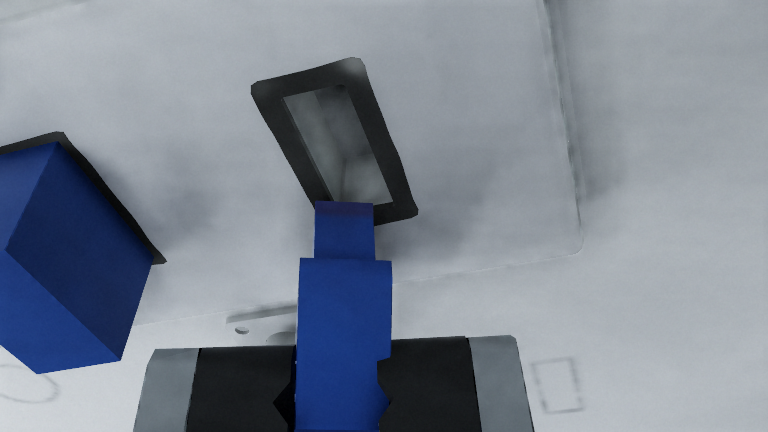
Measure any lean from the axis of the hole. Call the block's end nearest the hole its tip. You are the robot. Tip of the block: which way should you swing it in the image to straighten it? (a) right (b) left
a

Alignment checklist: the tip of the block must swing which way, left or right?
right

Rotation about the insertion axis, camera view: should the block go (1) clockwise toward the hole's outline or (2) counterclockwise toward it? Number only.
2

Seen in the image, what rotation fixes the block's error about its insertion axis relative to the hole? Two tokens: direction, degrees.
anticlockwise 24

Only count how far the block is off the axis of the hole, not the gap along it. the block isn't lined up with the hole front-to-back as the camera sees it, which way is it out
back, away from the camera

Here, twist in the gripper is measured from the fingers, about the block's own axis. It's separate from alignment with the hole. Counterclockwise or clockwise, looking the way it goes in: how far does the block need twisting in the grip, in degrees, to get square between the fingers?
counterclockwise, 8 degrees

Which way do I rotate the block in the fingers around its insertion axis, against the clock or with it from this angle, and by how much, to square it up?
Against the clock, 8°

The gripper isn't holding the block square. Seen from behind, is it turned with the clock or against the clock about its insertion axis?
It's turned with the clock.
